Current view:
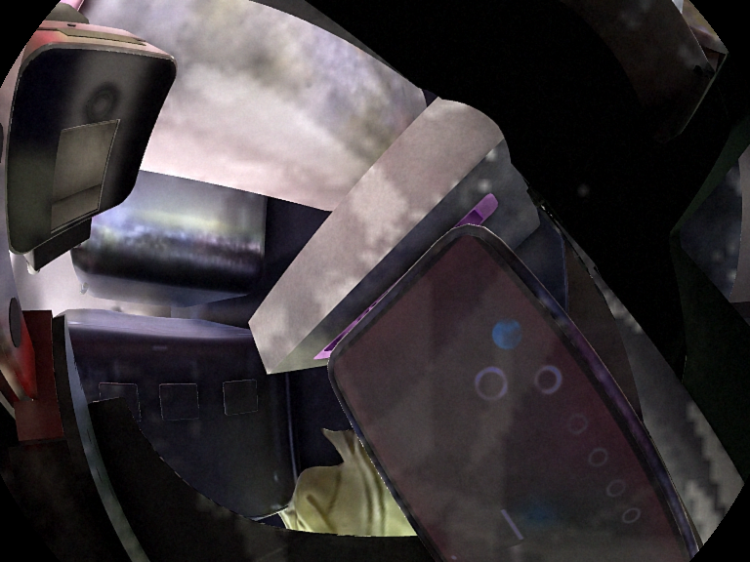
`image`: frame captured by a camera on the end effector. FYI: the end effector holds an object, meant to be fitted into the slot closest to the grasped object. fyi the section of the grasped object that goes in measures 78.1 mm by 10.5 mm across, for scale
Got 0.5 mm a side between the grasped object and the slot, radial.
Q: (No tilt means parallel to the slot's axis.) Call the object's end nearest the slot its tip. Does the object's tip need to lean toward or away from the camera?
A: It needs to lean toward the camera.

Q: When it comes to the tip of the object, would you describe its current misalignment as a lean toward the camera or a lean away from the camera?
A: Away

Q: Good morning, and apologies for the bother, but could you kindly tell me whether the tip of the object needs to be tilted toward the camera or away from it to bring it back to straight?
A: Toward

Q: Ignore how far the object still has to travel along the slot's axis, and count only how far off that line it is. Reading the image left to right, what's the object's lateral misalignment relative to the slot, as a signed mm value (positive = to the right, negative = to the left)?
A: -3.4 mm

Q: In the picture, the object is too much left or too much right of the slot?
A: Too much left

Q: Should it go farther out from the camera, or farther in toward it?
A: Farther out from the camera, 4.3 mm.

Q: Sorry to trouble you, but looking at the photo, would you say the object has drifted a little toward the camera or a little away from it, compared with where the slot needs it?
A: toward
